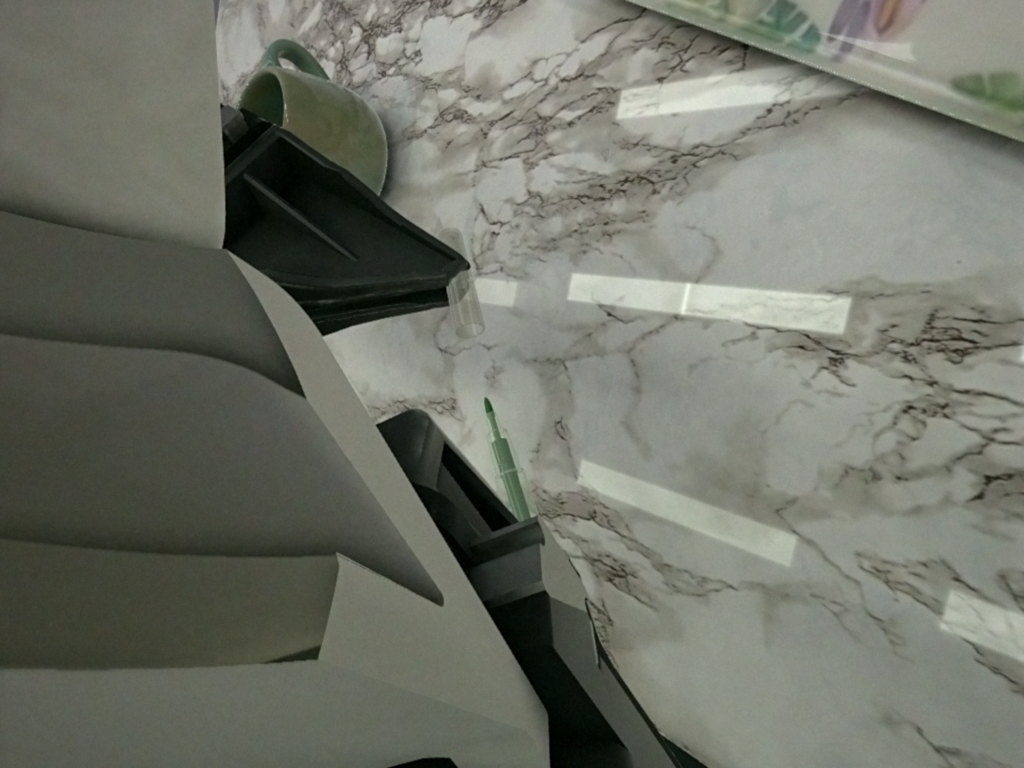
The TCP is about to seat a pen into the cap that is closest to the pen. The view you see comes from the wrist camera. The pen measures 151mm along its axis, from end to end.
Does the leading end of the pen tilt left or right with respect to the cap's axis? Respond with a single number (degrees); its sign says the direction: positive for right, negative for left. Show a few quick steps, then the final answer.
Leading end at (485, 397)
30 mm back along its center line: (511, 482)
If it were straight, that would be at (504, 484)
The difference has a component of 7.3 px right
At about 3.24 px/mm, that's 7.3 / 3.24 = 2.3 mm
Its rear end leans asin(2.3 / 30) = 4° that way, so its leading end points left
Answer: -4
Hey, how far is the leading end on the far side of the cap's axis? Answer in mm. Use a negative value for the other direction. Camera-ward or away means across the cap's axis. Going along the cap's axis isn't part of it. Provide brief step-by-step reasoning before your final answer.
Leading end at (485, 397), cap at (470, 330)
Gap along the axis ≈ 22.1 mm
Pushed straight in, it lands at (472, 339)
Its miss has a component of 9.3 px farther from the camera
Scale that way ≈ 1.44 px/mm
Offset = 9.3 / 1.44 = 6.5 mm
Answer: 6.5
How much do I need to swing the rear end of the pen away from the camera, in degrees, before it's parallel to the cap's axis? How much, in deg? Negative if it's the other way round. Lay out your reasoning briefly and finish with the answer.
Leading end at (485, 397)
30 mm back along its center line: (511, 482)
If it were straight, that would be at (504, 484)
The difference has a component of 0.0 px closer to the camera
At about 0.75 px/mm, that's 0.0 / 0.75 = 0.0 mm
Its rear end leans asin(0.0 / 30) = 0° that way
Answer: 0
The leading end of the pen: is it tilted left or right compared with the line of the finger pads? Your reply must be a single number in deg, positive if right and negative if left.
0
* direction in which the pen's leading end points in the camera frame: [-0.29, -0.87, 0.39]
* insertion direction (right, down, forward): [-0.22, -0.89, 0.39]
